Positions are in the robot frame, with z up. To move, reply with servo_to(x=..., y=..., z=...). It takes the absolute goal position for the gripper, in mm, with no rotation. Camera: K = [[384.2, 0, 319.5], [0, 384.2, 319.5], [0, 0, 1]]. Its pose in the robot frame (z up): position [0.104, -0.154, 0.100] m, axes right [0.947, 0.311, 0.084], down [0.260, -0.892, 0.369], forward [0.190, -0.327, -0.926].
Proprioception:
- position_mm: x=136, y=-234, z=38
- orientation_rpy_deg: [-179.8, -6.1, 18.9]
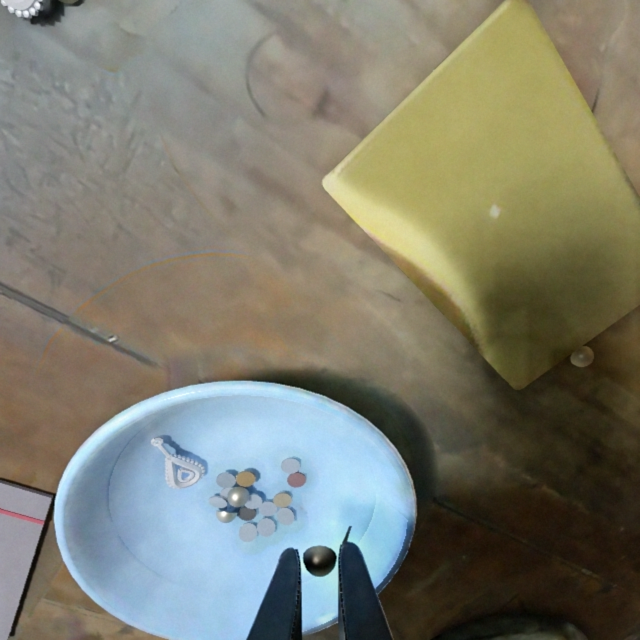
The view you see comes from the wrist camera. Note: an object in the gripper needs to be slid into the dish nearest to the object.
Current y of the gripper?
-234
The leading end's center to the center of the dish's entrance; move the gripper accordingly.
servo_to(x=119, y=-244, z=29)
